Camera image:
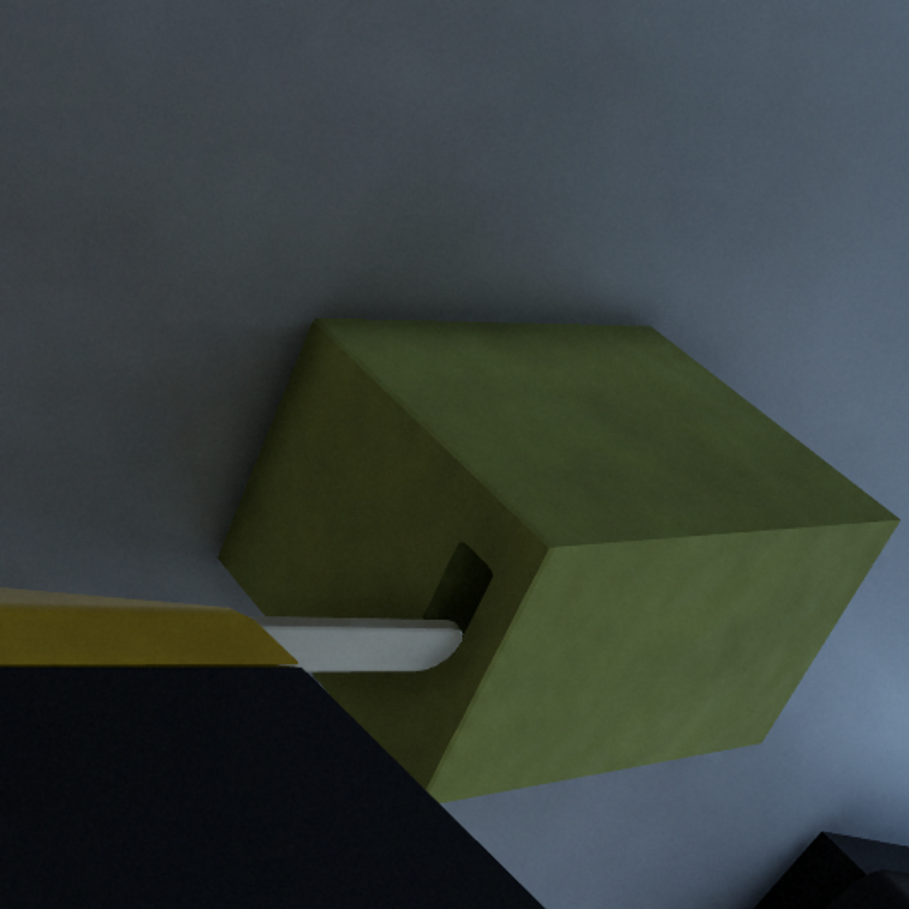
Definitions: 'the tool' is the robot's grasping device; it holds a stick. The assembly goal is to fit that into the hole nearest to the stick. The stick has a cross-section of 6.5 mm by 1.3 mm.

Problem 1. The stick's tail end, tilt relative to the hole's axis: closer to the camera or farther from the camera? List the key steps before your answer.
If it were straight, the stick would be seen about 47° from end-on
It's seen about 43° from end-on
Its tail end leans 47 - 43 = 4° closer to the camera, so its leading end points farther from the camera
So: closer
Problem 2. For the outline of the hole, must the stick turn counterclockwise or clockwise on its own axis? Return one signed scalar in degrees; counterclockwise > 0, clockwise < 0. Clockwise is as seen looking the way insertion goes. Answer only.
10
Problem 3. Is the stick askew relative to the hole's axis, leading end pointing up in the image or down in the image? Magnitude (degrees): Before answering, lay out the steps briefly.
Leading end at [453, 645]
10 mm back along its center line: [379, 645]
If it were straight, that would be at [375, 655]
The difference has a component of 9.2 px up in the image
At about 10.71 px/mm, that's 9.2 / 10.71 = 0.9 mm
Its tail end leans asin(0.9 / 10) = 5° that way, so its leading end points down in the image
So: 5° down
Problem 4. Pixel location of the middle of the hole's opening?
[456, 598]
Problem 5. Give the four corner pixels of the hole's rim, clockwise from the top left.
[460, 538], [495, 572], [452, 658], [419, 623]
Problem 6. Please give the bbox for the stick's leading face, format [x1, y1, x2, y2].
[434, 622, 472, 669]
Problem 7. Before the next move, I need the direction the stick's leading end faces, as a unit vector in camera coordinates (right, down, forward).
[0.80, 0.08, 0.60]
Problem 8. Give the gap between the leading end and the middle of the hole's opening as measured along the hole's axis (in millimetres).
1.2
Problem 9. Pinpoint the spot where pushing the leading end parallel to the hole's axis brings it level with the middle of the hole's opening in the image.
[462, 644]
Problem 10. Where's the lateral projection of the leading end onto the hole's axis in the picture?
[447, 599]
